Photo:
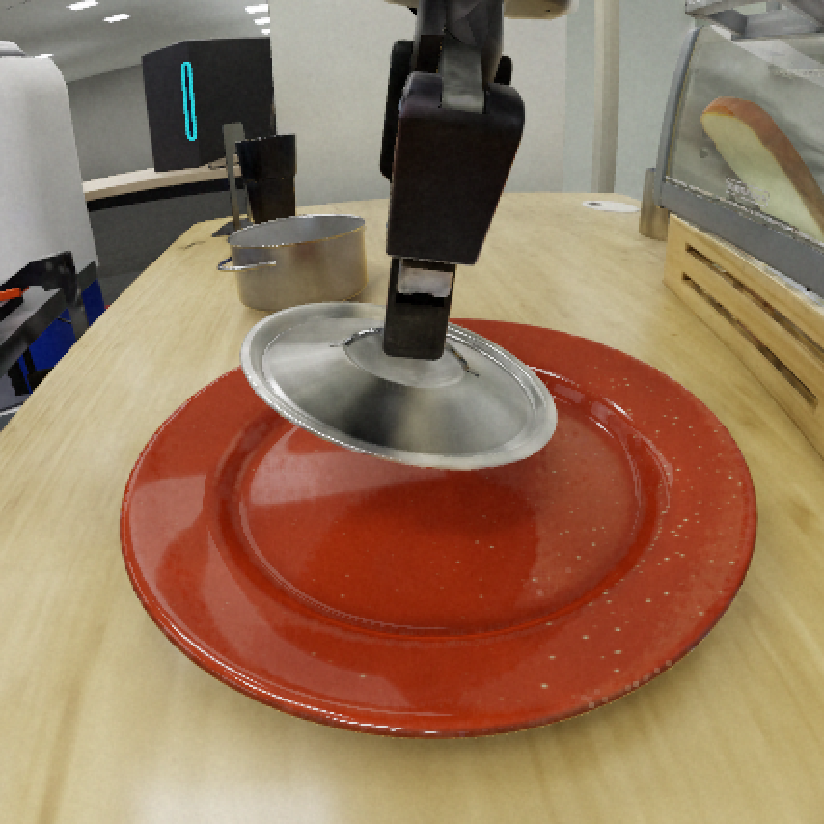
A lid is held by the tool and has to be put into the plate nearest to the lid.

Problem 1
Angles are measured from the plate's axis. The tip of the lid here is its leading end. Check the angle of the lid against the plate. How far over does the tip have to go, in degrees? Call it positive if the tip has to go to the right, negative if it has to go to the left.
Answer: +16°

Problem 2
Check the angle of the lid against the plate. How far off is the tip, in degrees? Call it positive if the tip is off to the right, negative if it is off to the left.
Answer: -16°

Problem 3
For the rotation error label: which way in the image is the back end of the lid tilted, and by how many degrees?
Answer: Right, 16°

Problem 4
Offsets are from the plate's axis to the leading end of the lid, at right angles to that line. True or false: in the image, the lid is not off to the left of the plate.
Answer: False

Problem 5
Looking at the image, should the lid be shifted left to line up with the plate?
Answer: No
